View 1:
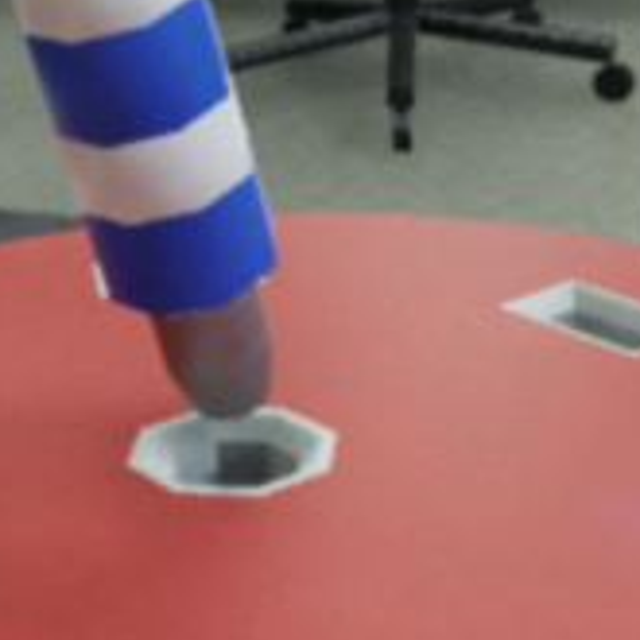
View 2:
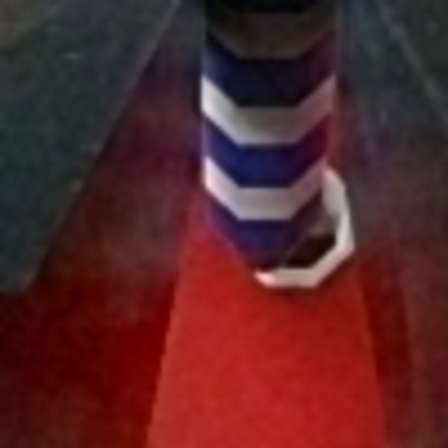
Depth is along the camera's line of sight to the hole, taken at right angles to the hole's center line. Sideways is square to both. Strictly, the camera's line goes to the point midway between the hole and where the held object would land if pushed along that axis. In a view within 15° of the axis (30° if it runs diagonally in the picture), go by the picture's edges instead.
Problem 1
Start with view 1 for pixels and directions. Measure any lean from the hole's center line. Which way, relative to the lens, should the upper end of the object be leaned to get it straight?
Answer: Away from the lens
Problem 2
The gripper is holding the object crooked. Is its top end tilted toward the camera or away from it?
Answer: toward
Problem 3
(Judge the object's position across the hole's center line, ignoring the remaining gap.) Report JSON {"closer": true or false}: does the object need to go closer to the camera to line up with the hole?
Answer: {"closer": true}
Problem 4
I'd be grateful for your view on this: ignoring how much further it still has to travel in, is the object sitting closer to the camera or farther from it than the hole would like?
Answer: farther
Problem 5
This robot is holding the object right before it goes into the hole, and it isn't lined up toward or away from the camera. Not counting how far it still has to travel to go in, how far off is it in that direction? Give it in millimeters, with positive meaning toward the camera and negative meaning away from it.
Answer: -4.9 mm
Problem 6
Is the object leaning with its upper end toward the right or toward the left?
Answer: Its upper end is leaning toward the left.
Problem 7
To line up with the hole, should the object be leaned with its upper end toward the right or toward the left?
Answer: Its upper end should be leaned toward the right.
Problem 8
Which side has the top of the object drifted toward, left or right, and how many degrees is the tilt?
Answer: Left, 11°
